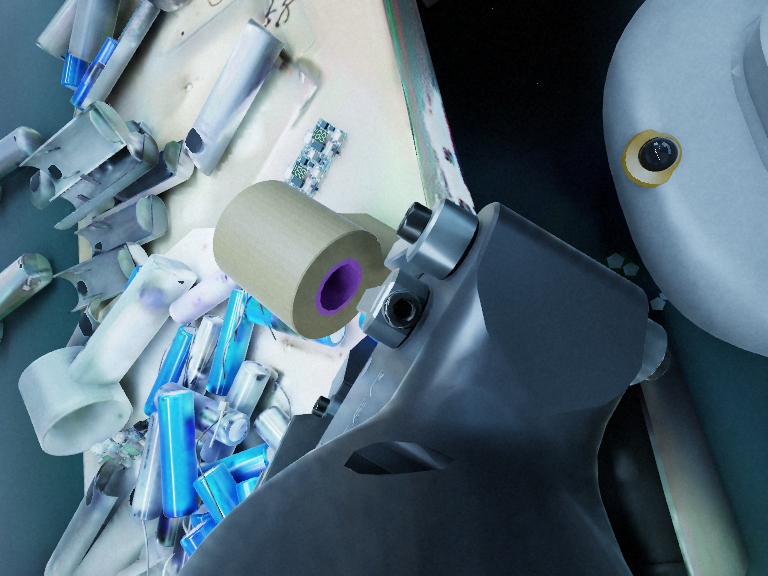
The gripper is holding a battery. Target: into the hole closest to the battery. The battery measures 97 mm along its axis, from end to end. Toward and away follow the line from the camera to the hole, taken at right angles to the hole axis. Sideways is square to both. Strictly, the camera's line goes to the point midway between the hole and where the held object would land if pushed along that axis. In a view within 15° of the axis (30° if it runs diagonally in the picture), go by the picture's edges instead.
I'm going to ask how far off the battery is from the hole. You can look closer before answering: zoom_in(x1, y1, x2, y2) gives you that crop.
zoom_in(300, 260, 410, 370)
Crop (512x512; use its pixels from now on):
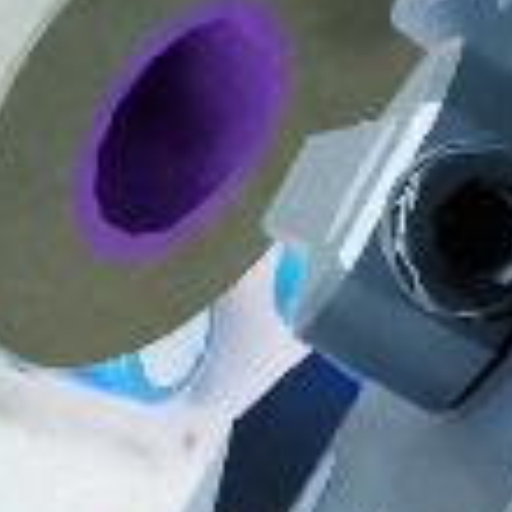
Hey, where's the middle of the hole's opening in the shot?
(189, 127)
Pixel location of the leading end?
(341, 230)
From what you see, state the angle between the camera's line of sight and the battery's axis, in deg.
66 deg
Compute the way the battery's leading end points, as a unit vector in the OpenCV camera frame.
[-0.74, -0.53, 0.42]
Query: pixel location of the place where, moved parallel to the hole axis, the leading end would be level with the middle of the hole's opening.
(205, 134)
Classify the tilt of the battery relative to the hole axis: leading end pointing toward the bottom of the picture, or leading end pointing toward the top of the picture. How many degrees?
Up, 2 deg
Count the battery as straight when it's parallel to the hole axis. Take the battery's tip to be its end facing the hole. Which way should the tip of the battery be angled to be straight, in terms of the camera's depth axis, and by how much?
Away from the camera, 4°
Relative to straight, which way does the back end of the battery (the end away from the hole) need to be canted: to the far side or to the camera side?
Camera side
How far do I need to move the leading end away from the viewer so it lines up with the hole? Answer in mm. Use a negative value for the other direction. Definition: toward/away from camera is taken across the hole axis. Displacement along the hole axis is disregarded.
-2.7
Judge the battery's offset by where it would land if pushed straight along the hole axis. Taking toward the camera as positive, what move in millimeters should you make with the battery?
2.7 mm
